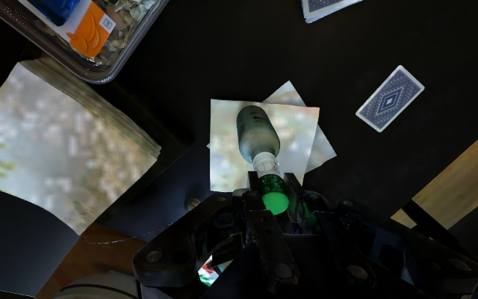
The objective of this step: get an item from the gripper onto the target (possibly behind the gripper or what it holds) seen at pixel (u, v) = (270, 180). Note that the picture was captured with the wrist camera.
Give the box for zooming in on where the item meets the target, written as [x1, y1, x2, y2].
[210, 120, 310, 220]
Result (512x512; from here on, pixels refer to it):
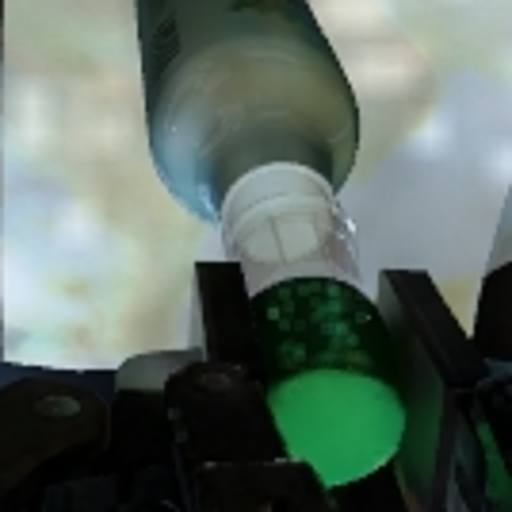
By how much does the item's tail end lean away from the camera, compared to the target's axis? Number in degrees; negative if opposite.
+1.1
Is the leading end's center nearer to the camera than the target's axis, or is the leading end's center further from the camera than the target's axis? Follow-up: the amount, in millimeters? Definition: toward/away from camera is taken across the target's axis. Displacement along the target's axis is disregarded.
nearer, 3.8 mm
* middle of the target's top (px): [308, 310]
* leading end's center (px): [304, 339]
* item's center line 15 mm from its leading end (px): [320, 405]
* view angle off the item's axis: 40.1°
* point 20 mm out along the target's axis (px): [331, 388]
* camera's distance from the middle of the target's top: 18.4 cm
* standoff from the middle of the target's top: 11.9 mm
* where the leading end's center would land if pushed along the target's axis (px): [292, 295]
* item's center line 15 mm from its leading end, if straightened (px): [321, 403]
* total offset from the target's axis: 4.3 mm
